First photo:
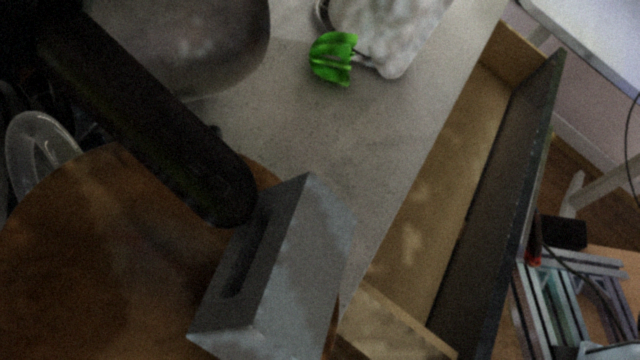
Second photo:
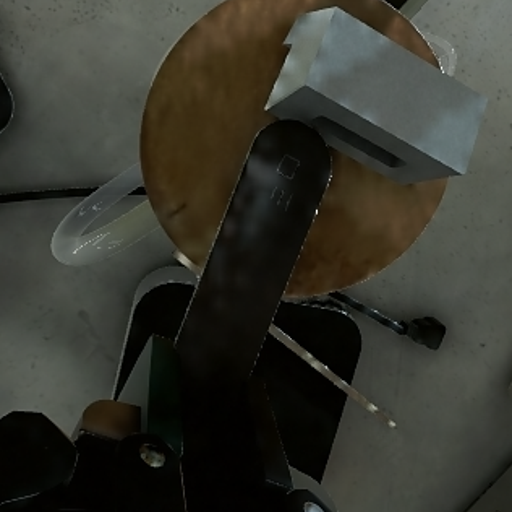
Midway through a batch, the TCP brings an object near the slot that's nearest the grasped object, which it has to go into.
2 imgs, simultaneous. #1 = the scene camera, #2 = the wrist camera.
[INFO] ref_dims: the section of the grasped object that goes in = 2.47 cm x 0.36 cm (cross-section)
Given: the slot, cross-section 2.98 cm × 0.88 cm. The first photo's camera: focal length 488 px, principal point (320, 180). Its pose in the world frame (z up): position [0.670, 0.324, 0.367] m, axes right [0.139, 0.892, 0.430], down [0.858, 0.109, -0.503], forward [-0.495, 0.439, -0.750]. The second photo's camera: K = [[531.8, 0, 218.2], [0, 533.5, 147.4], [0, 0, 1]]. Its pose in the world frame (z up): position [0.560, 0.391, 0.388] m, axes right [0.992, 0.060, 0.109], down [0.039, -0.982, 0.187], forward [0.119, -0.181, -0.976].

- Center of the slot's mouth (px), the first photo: (247, 251)
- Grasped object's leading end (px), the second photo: (305, 125)
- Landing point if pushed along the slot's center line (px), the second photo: (306, 122)
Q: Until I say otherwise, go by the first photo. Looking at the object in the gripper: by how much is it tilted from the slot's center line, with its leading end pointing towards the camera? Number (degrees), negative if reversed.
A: -2
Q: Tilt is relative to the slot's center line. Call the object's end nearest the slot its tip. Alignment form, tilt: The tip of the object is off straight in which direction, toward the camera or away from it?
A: The tip is off straight by 2° away from the camera.
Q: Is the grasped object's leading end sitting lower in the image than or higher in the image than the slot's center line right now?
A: Higher
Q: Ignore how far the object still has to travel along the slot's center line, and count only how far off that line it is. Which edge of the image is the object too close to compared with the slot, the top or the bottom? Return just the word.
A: top
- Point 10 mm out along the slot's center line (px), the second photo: (347, 174)
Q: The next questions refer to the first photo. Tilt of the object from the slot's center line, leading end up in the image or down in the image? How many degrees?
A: Down, 2°
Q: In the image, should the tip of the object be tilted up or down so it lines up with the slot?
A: up
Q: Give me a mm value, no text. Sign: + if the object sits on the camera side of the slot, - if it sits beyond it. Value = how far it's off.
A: -12.8
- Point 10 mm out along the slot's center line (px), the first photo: (222, 230)
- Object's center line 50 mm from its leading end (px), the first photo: (122, 92)
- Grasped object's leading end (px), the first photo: (251, 213)
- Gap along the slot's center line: 1.0 mm
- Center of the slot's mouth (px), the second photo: (358, 142)
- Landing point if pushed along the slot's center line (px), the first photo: (253, 215)
